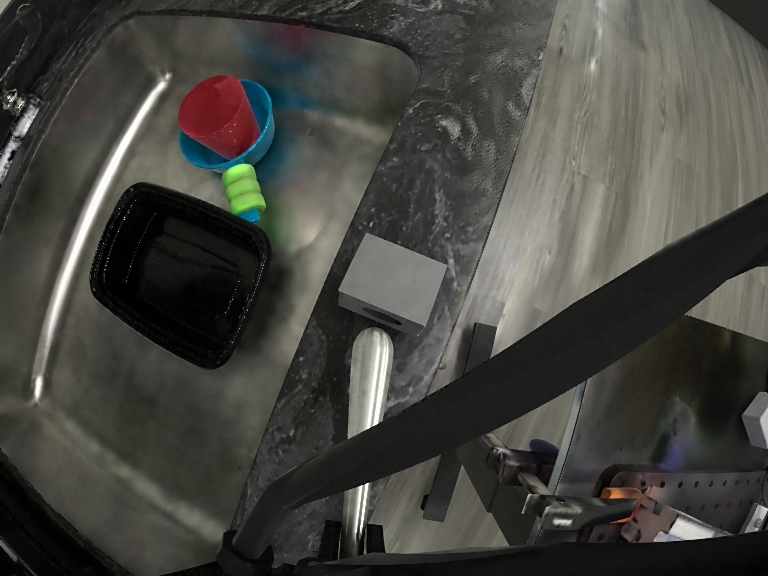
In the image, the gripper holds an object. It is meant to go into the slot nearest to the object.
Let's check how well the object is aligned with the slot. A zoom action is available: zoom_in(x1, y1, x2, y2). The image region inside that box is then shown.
zoom_in(260, 260, 440, 440)
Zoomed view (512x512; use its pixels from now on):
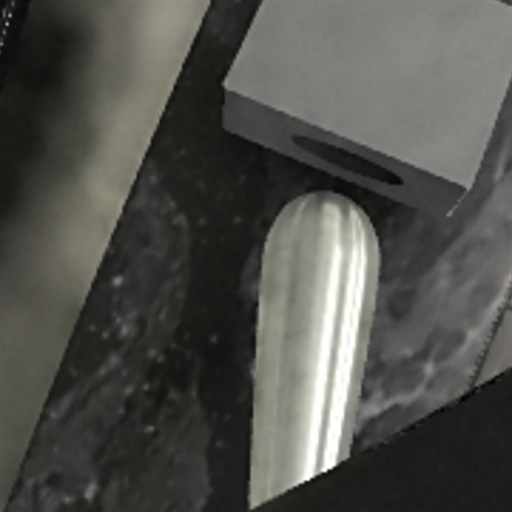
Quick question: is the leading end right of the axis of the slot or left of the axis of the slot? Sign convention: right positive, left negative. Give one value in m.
-0.0007
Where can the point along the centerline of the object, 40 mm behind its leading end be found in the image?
[305, 409]
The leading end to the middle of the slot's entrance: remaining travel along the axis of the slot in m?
0.0075 m
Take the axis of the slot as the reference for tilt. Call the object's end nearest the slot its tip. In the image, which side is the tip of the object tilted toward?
Left
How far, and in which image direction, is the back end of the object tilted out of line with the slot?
15° to the right
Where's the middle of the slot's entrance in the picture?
[346, 160]
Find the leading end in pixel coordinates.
[329, 192]
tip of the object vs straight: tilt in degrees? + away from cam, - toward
+10°
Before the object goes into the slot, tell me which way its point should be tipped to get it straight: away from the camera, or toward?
Toward
